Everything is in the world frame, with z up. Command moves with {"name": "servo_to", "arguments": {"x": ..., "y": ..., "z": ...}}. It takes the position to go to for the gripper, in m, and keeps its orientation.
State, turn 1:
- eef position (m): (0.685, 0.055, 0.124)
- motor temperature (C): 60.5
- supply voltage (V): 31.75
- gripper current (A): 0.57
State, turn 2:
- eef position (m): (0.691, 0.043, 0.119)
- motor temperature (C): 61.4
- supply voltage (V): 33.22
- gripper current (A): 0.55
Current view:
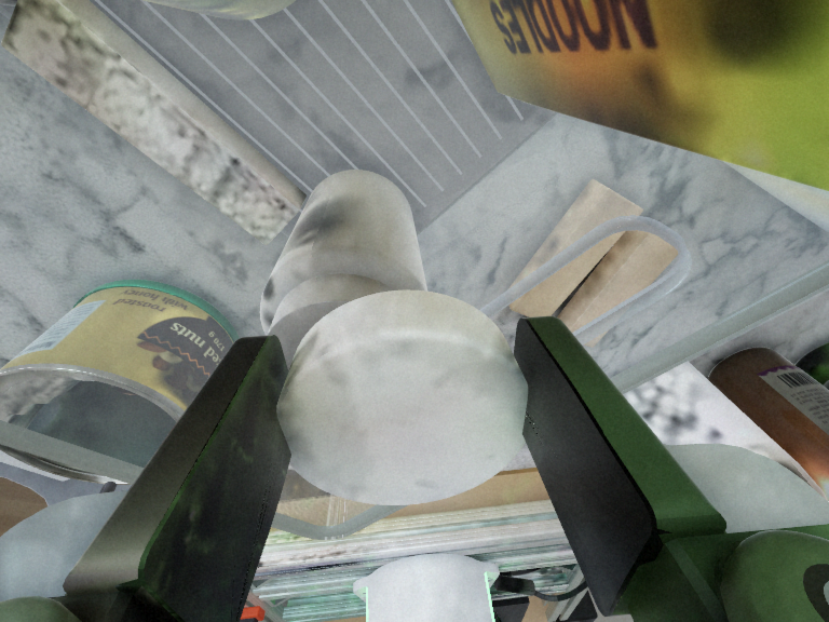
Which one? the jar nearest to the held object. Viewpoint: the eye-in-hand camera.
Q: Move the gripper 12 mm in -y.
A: {"name": "servo_to", "arguments": {"x": 0.691, "y": 0.031, "z": 0.119}}
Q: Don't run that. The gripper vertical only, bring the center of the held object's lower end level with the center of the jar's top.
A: {"name": "servo_to", "arguments": {"x": 0.691, "y": 0.043, "z": 0.103}}
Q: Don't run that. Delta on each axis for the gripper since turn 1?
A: (0.006, -0.012, -0.005)
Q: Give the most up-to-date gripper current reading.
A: 0.55 A
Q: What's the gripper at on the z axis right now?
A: 0.119
